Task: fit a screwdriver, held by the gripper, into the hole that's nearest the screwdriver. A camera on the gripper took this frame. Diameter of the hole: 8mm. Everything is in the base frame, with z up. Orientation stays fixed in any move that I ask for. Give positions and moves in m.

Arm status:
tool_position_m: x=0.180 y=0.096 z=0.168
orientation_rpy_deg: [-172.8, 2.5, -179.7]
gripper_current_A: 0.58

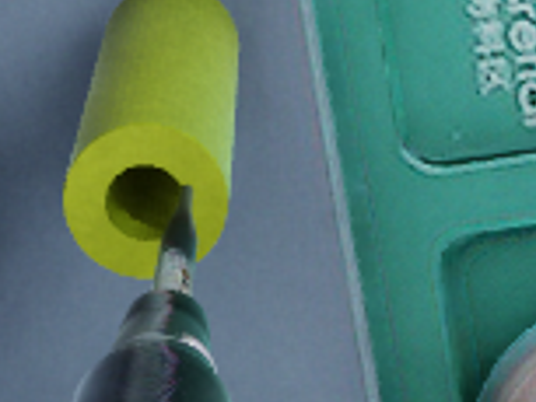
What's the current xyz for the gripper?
x=0.180 y=0.096 z=0.168
